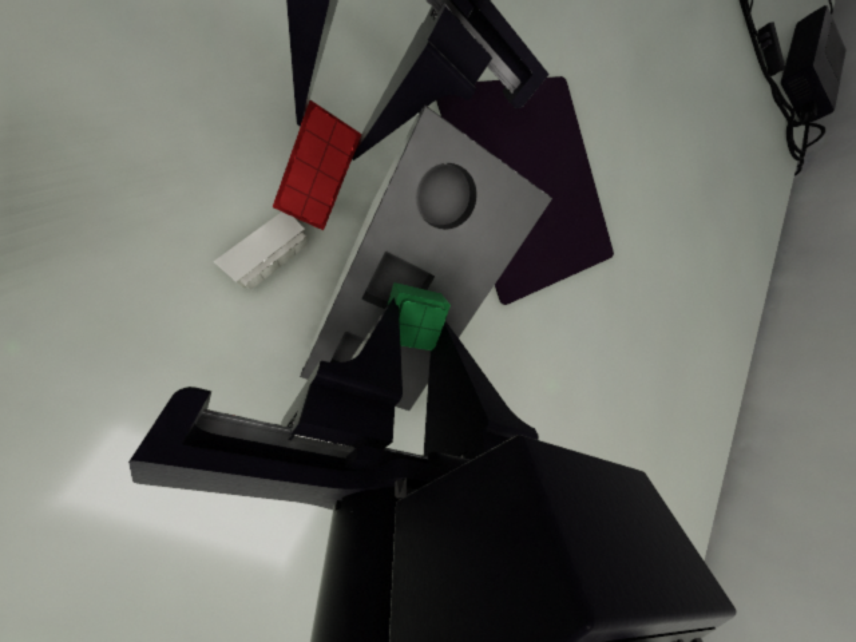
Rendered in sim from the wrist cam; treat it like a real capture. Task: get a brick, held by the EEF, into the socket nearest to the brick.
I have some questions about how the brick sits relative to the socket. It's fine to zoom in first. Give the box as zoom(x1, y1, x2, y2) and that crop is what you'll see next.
zoom(340, 210, 500, 370)
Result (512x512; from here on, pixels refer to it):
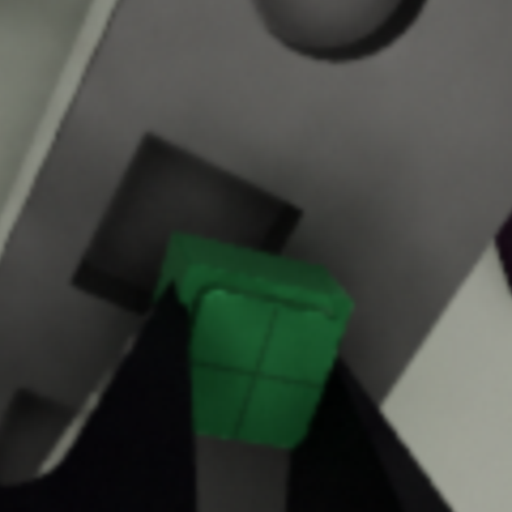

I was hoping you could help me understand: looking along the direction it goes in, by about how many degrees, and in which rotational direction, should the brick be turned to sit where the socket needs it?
11° clockwise

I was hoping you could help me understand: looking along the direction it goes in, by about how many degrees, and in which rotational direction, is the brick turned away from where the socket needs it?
11° counterclockwise

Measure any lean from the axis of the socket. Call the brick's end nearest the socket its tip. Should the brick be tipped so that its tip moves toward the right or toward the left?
Its tip should move toward the right.

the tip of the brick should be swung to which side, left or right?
right

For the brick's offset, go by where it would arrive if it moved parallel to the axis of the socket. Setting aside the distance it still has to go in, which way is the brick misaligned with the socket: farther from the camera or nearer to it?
Farther

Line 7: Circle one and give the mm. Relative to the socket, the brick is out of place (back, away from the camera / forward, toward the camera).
Back, away from the camera, 15.7 mm
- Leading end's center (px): (227, 323)
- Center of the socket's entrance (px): (186, 248)
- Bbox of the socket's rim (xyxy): [69, 130, 304, 351]
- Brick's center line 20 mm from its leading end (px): (250, 365)
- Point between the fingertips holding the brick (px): (243, 328)
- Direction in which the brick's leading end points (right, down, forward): [-0.25, -0.40, 0.88]
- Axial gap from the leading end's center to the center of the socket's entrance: 3.9 mm
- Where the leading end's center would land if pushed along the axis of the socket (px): (226, 315)
